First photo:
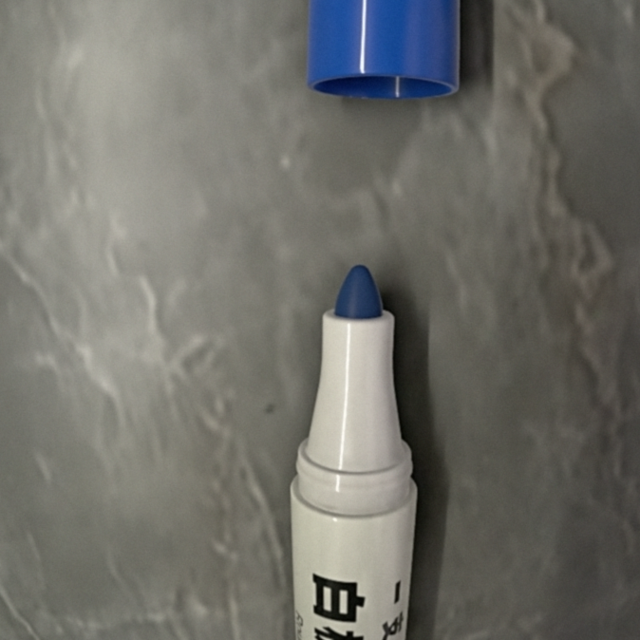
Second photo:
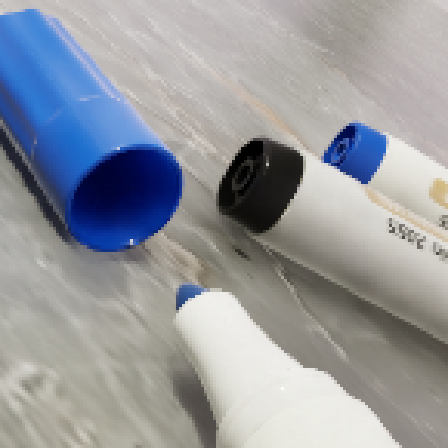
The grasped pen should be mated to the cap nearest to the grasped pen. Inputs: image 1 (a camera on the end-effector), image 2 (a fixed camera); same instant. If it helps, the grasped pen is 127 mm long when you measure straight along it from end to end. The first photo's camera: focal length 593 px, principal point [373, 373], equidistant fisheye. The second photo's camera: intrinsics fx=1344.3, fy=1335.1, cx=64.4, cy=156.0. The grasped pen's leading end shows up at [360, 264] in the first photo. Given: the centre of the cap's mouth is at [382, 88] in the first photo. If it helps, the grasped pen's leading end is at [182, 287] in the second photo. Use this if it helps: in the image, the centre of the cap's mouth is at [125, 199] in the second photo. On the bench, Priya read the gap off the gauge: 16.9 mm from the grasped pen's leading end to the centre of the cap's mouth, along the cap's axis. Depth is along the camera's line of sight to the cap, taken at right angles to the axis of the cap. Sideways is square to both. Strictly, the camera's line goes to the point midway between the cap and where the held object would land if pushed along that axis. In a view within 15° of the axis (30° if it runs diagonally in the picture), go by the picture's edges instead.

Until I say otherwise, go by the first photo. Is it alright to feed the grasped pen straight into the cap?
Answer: Yes. It's lined up and straight, so slide it straight in.
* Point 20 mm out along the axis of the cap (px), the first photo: [378, 296]
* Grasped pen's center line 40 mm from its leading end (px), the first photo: [351, 600]
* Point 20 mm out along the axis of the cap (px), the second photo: [209, 312]
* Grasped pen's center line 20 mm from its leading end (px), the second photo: [281, 425]
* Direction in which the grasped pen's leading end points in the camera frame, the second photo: [-0.35, -0.52, 0.78]
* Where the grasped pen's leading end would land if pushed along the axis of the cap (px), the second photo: [114, 194]
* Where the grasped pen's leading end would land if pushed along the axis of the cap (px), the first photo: [363, 87]
